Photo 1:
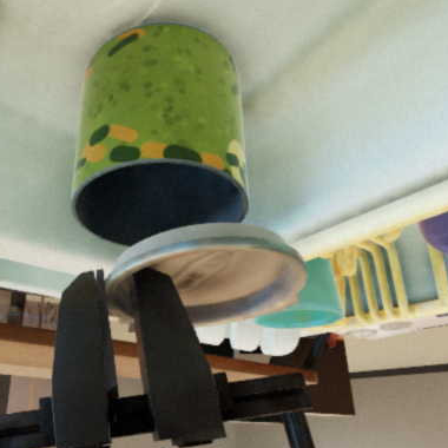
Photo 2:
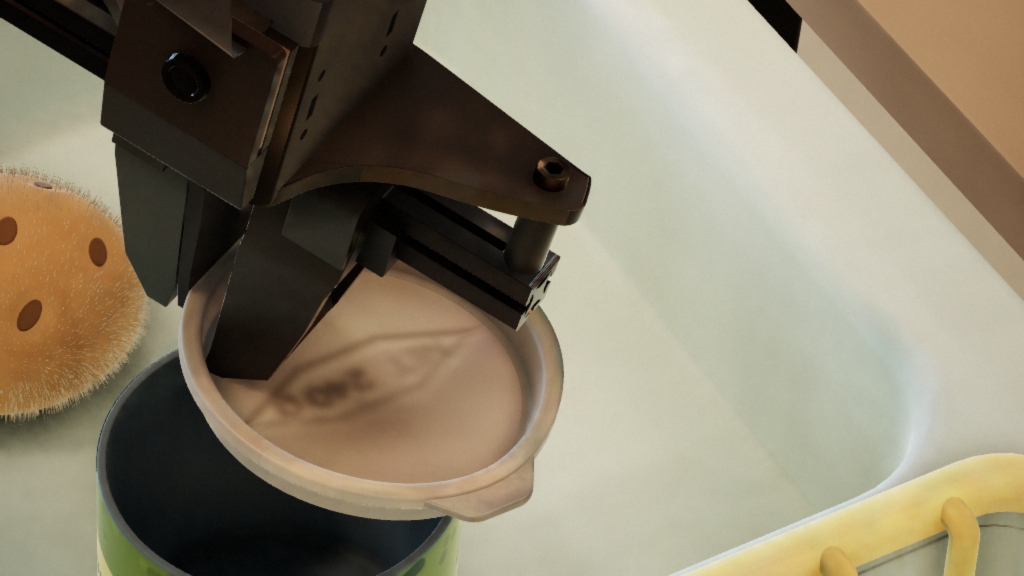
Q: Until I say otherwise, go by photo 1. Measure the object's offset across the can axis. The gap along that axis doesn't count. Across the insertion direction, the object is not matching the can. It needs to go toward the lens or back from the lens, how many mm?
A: Back from the lens, 1.1 mm.

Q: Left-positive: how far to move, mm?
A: 14.0 mm

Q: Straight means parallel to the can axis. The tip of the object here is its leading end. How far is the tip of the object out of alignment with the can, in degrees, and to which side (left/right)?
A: 6 degrees, left

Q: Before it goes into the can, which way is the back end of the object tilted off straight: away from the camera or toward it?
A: The back end is tilted 5° toward the camera.

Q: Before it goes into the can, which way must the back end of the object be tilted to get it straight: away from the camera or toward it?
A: The back end must be tilted 5° away from the camera.
